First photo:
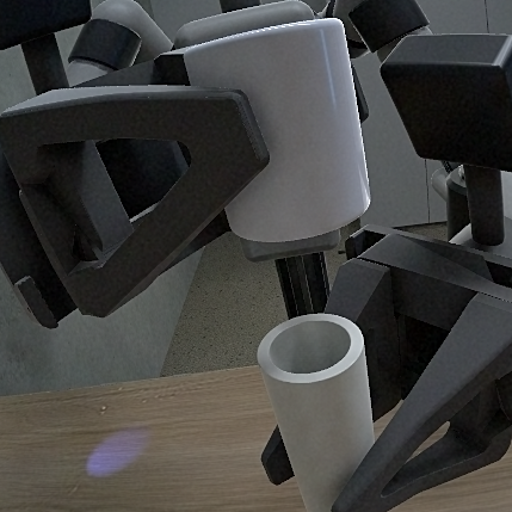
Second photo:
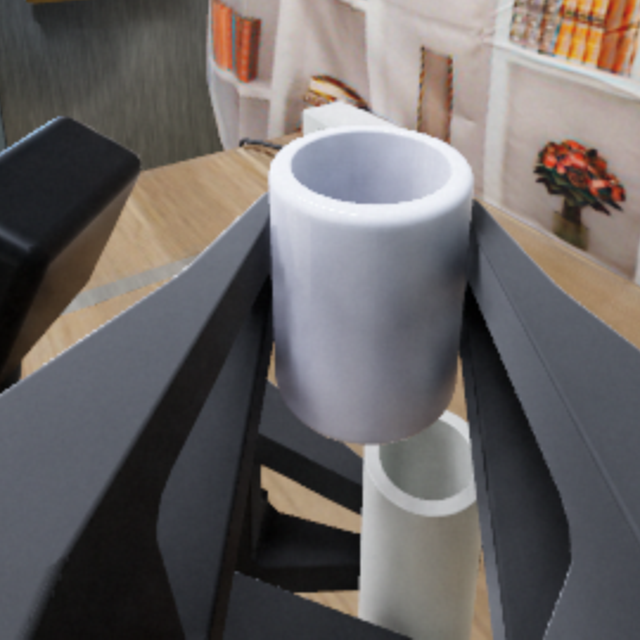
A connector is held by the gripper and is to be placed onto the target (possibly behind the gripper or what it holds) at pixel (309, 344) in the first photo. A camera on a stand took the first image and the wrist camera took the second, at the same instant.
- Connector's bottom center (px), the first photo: (299, 211)
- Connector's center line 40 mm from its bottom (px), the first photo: (263, 41)
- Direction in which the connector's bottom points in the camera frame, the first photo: [0.19, 0.78, 0.60]
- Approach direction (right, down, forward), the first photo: [0.17, 0.77, 0.61]
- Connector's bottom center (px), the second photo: (365, 368)
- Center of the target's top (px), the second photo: (426, 454)
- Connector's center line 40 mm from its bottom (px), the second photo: (370, 174)
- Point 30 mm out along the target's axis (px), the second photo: (434, 335)
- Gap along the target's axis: 28 mm
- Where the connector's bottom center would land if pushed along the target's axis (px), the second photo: (362, 482)
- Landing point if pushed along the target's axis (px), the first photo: (318, 308)
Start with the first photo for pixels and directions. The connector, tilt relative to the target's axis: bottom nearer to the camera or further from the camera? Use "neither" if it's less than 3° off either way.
neither
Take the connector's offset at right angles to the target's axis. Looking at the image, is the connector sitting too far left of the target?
No
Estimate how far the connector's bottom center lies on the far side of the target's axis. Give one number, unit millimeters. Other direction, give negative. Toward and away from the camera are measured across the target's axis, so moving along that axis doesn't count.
+15
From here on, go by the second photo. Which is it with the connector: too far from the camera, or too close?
Too close to the camera, 8 mm.
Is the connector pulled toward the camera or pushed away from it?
pulled
